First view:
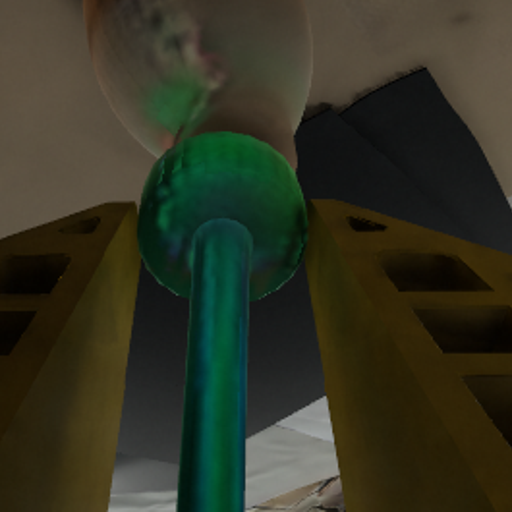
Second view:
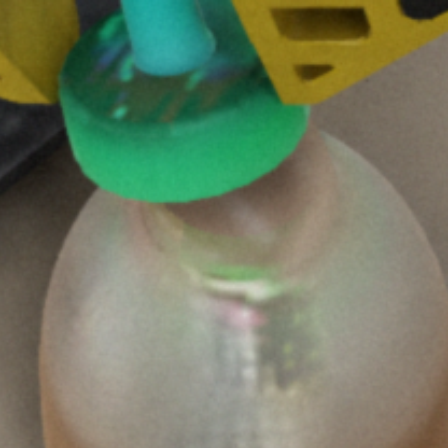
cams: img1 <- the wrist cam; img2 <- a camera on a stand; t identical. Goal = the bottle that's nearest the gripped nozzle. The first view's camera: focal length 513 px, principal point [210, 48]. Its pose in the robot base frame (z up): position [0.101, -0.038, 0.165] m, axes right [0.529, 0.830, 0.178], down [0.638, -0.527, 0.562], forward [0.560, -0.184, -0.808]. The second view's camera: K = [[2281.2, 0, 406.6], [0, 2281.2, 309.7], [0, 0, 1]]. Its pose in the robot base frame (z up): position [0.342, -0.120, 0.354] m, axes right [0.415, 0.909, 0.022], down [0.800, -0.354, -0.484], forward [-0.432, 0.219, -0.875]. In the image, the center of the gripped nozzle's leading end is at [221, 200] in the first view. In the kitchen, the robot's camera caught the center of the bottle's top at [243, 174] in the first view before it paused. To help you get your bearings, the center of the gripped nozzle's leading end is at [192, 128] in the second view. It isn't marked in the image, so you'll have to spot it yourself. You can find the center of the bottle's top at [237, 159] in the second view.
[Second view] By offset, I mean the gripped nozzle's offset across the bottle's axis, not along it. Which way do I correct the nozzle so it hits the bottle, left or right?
right
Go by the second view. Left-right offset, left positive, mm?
5.6 mm
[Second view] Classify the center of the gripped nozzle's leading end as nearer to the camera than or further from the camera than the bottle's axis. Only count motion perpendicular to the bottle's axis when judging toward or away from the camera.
further
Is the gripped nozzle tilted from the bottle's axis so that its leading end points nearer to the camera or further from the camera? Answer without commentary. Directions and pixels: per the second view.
nearer
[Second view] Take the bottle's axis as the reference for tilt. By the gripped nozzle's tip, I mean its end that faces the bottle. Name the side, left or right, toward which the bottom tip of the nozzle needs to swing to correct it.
left
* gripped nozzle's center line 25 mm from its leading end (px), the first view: [222, 296]
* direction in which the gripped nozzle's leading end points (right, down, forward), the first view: [0.02, -0.31, 0.95]
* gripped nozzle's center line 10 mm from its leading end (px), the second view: [178, 68]
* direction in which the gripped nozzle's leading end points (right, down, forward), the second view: [0.12, 0.73, 0.68]
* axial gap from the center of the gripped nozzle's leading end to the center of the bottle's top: 6.1 mm
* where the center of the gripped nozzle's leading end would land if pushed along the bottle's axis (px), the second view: [195, 153]
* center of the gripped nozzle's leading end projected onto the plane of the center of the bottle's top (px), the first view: [216, 177]
